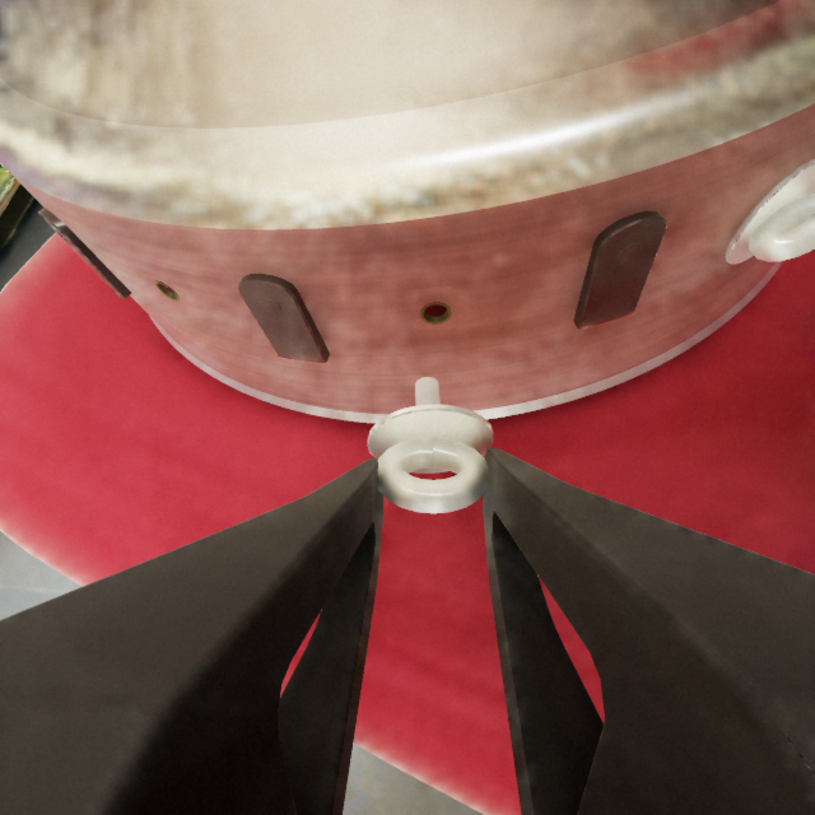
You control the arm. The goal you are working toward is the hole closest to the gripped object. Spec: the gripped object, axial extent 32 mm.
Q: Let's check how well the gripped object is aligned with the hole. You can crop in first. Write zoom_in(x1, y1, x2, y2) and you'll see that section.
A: zoom_in(340, 260, 610, 530)
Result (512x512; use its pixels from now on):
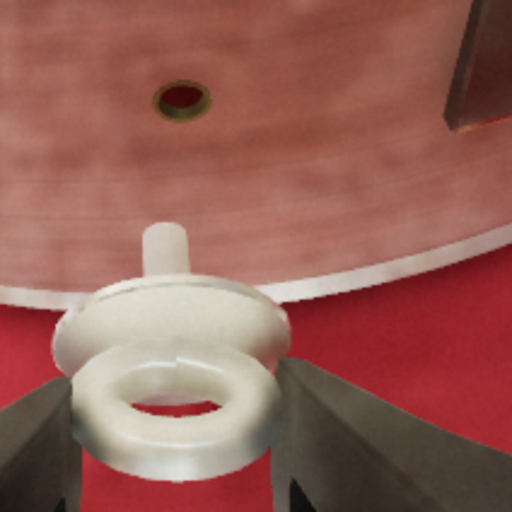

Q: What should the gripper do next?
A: Swing the gripped object's rear end 5° further from the camera, pivoting on its leading end. Shift the gripped object 3.0 mm to the right and 2.6 mm nearer to the camera. Then slide it straight in.
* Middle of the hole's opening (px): (182, 103)
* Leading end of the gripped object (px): (164, 236)
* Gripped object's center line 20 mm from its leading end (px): (173, 378)
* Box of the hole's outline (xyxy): [159, 87, 205, 118]
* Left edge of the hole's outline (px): (158, 104)
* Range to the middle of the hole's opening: 11.4 cm
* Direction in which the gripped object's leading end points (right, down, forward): [-0.02, -0.82, 0.57]
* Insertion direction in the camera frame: [-0.01, -0.87, 0.49]
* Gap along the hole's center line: 19.1 mm
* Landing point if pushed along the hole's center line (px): (160, 117)
